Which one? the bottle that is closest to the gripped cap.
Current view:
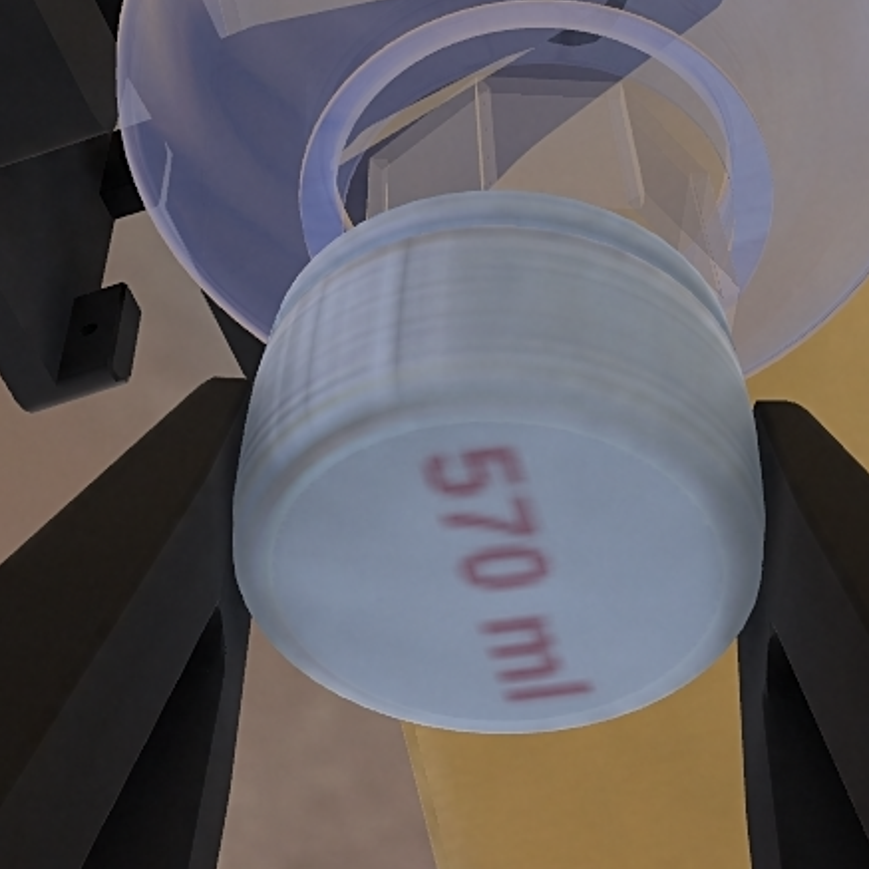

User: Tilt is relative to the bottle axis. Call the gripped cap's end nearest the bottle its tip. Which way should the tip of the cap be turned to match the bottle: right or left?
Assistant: Left
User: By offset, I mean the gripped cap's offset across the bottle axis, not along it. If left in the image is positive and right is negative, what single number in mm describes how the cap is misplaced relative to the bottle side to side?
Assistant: +3 mm
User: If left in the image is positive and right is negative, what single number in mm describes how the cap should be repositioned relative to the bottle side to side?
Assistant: -3 mm
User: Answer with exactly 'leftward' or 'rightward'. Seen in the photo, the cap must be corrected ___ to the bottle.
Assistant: rightward
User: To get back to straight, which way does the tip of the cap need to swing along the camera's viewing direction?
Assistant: Away from the camera
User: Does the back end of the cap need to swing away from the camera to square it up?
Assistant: No
